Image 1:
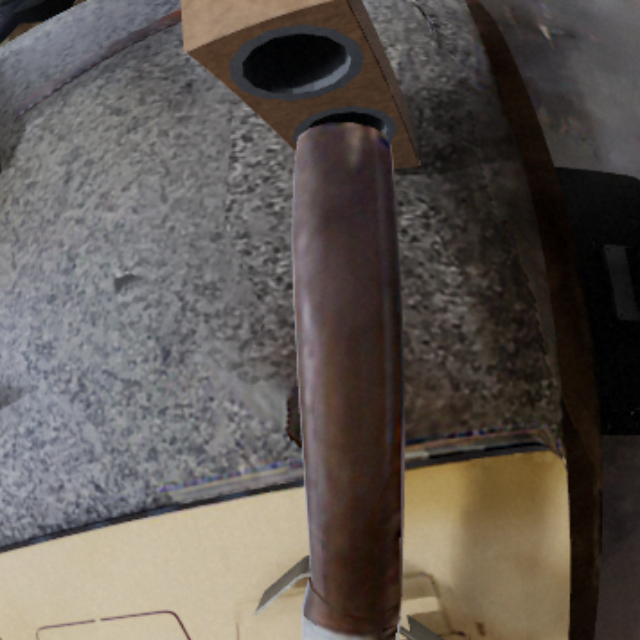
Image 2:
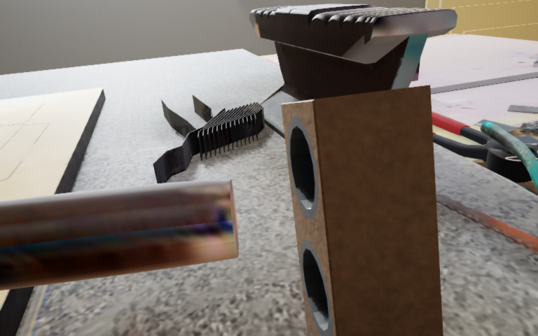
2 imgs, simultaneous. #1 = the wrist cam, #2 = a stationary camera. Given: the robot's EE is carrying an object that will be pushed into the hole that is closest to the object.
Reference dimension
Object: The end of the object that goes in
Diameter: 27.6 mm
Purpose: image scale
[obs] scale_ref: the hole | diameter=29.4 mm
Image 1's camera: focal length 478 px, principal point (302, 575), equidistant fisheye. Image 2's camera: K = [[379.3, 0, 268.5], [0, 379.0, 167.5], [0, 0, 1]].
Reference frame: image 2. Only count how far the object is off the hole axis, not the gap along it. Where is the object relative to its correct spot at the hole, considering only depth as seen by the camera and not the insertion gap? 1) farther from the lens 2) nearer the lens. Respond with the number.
2

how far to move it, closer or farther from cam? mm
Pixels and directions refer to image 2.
farther, 2.9 mm

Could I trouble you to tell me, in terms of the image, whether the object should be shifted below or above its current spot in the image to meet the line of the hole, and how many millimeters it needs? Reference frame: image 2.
Above, 12.9 mm

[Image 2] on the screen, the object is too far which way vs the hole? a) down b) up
a

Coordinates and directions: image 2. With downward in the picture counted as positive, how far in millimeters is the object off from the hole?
+12.9 mm

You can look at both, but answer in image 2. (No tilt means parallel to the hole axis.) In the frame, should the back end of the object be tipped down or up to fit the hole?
down

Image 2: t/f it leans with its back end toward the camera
false

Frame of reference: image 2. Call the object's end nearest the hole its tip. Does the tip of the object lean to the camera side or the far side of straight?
It leans to the camera side, by 6°.

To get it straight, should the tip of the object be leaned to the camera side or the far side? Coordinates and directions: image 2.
Lean it 6° to the far side.
